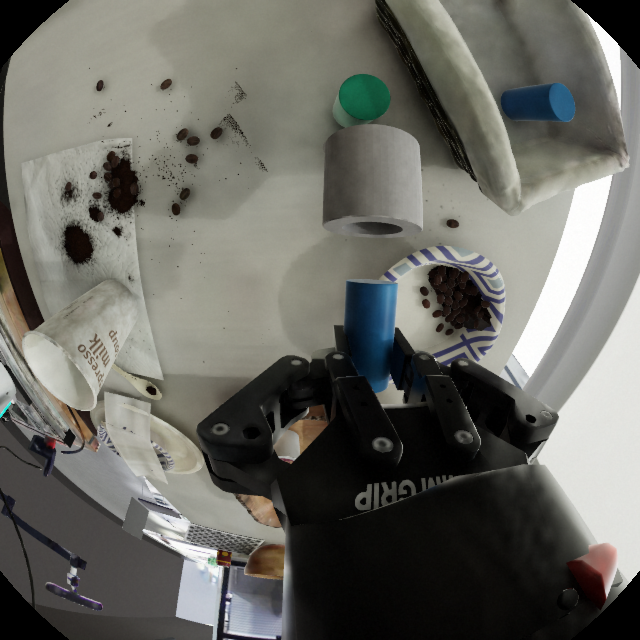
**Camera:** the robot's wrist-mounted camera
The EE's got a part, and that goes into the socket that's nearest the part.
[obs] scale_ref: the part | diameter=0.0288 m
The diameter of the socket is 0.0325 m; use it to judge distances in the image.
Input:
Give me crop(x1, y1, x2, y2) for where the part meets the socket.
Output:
crop(220, 180, 450, 410)
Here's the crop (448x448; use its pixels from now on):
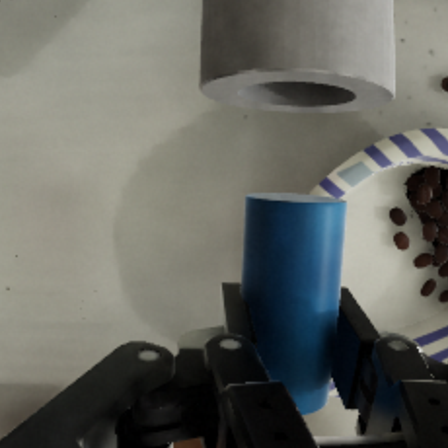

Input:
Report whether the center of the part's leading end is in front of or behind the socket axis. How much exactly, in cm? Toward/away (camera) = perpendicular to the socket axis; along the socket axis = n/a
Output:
Unclear from this view: probably between 0.00 cm and 1.10 cm behind. I'd look again from closer, or from another side.

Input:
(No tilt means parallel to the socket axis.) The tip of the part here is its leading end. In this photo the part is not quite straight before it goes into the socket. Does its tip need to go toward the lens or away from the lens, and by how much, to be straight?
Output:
Away from the lens, 6°

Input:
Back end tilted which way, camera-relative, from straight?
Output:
Away from the camera.
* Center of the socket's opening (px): (297,95)
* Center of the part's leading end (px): (296,197)
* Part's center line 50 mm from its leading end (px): (284,365)
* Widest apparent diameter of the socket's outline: 117 px
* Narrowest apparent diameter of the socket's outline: 25 px
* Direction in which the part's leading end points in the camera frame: [0.03, -0.97, -0.23]
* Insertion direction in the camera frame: [0.03, -0.99, -0.12]
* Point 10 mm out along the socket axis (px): (296,130)
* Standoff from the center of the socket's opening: 2.83 cm
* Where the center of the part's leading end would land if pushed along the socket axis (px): (298,97)
